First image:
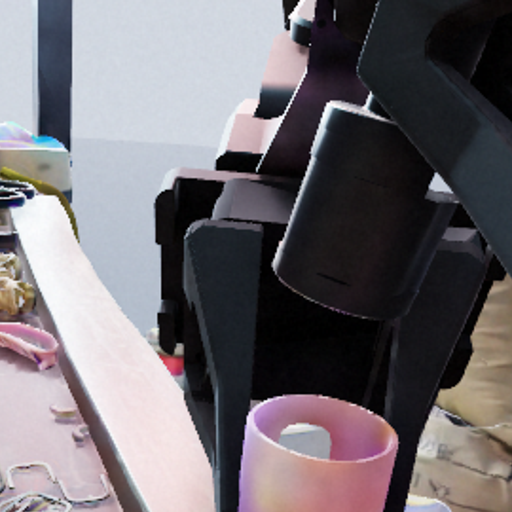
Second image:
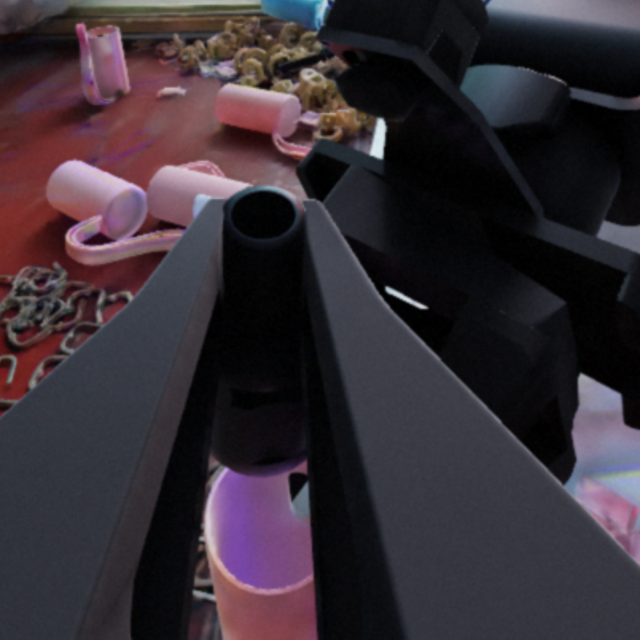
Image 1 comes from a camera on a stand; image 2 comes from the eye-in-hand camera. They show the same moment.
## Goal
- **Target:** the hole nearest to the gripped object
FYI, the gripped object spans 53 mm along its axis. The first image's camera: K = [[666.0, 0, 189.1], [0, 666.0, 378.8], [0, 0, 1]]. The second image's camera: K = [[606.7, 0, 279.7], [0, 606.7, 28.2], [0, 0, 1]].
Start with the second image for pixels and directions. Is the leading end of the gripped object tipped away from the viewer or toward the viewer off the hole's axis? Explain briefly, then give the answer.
If it were straight, the gripped object would be seen about 40° from end-on
It's seen about 30° from end-on
Its upper end leans 40 - 30 = 10° toward the viewer, so its leading end points away from the viewer
Answer: away

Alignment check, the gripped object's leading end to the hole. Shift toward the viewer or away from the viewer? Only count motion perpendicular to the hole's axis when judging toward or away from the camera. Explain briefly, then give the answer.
The second image: leading end at x=262, y=403, hole at x=274, y=511
The first image: leading end at x=338, y=289, hole at x=321, y=425
Let g be the gap along the axis, d the offset away from the second image's camera, and s the offset to the right in the second image
s ≈ 0.2 mm
In the second image it looks 17.3 mm out along the axis: 0.55 g + 0.84 d = 17.3
In the first image it looks 26.4 mm out along the axis: 0.9 g + 0.23 d + 0.37 s = 26.4
Solving: g = 28.8 mm, d = 1.7 mm
Answer: toward
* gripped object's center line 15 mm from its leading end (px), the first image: x=368, y=214
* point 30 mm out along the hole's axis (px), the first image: x=346, y=285
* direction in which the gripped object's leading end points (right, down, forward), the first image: [-0.26, 0.85, 0.46]
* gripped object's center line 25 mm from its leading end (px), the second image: x=262, y=324
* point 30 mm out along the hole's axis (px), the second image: x=261, y=407
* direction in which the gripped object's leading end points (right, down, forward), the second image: [-0.02, 0.88, 0.48]
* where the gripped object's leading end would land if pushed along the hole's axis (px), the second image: x=274, y=502
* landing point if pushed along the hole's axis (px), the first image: x=316, y=422

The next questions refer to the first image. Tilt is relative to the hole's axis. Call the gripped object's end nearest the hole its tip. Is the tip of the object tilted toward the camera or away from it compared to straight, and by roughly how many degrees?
Away from the camera, 2°

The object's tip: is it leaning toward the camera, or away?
away
